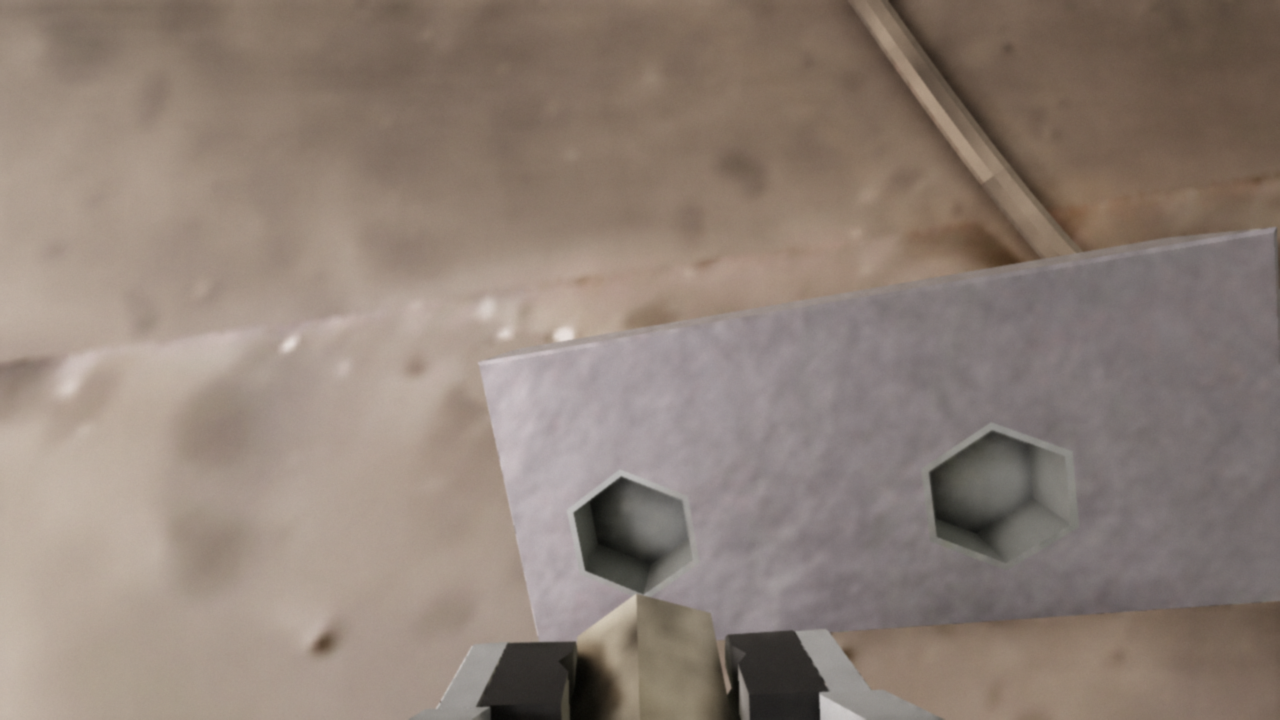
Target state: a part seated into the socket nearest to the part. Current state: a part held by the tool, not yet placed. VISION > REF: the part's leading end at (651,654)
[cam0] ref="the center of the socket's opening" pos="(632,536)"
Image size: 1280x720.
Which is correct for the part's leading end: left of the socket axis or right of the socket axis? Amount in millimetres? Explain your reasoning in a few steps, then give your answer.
Leading end at (651,654), socket at (632,536)
Gap along the axis ≈ 36.5 mm
Pushed straight in, it lands at (671,544)
Its miss has a component of 40.1 px right
Scale that way ≈ 4.51 px/mm
Offset = 40.1 / 4.51 = 8.9 mm
=> right, 8.9 mm
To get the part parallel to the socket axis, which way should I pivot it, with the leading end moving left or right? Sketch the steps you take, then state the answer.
Leading end at (651,654)
10 mm back along its center line: (654,714)
If it were straight, that would be at (641,703)
The difference has a component of 15.1 px right
At about 7.32 px/mm, that's 15.1 / 7.32 = 2.1 mm
Its tail end leans asin(2.1 / 10) = 12° that way, so its leading end points left
=> right
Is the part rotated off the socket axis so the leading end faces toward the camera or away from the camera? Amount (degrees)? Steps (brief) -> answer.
Leading end at (651,654)
10 mm back along its center line: (654,714)
If it were straight, that would be at (641,703)
The difference has a component of 8.1 px away from the camera
At about 6.32 px/mm, that's 8.1 / 6.32 = 1.3 mm
Its tail end leans asin(1.3 / 10) = 7° that way, so its leading end points toward the camera
=> toward, 7°
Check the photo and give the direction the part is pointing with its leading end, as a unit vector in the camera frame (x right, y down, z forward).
[-0.03, -0.31, 0.95]
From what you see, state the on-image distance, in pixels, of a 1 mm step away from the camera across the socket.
4.1
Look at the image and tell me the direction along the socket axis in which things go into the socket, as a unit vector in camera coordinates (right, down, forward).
[0.15, -0.14, 0.98]
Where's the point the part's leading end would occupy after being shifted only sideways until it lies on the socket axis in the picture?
(595,641)
